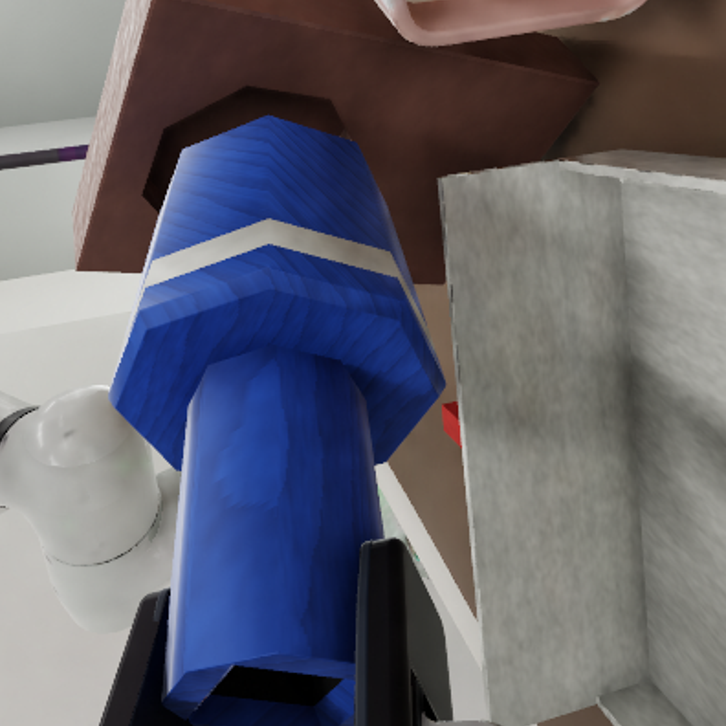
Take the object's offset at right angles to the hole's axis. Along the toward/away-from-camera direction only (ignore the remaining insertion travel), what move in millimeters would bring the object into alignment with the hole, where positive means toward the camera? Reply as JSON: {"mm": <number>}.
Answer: {"mm": -6.0}
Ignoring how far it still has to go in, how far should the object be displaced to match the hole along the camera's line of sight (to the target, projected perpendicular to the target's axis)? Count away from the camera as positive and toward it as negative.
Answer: +6.0 mm
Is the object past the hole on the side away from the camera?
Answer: No
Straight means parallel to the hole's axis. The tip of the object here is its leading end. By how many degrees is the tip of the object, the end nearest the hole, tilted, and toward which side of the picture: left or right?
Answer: 11° to the right
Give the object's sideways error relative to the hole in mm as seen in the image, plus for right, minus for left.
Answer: +2.2 mm
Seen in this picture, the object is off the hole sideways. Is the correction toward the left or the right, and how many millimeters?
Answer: Toward the left, 2.2 mm
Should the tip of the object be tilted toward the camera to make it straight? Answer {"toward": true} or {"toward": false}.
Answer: {"toward": true}
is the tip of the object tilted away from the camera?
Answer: yes
